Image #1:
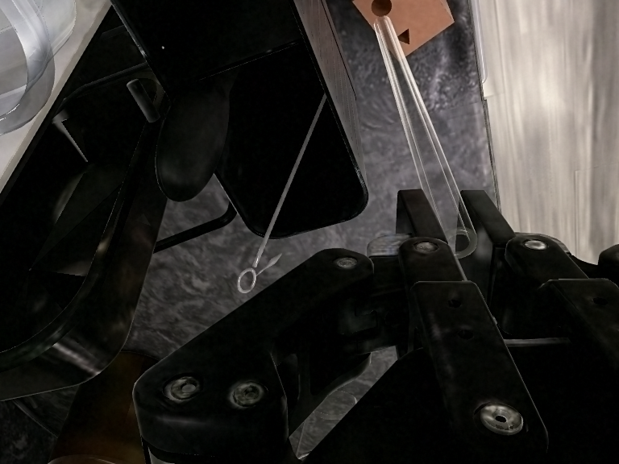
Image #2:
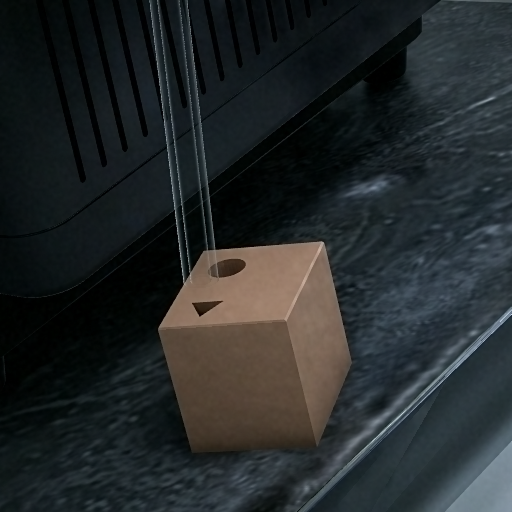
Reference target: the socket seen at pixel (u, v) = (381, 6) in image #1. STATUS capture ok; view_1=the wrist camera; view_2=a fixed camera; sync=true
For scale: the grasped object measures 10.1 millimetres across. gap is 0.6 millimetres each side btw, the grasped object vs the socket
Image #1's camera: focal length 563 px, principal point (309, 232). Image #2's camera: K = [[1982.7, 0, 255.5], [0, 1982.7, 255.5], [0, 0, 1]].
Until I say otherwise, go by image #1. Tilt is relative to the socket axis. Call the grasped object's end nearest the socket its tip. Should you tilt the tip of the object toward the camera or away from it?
toward
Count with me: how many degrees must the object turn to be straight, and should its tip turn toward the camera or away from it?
7 degrees, toward the camera.
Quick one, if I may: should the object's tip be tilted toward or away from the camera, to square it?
Toward
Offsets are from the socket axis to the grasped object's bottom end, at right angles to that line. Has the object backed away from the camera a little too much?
Yes
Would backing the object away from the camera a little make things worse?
Yes
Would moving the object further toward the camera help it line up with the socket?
Yes
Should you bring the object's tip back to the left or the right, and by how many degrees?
The right, 3°
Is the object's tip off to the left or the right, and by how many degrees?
The left, 3°
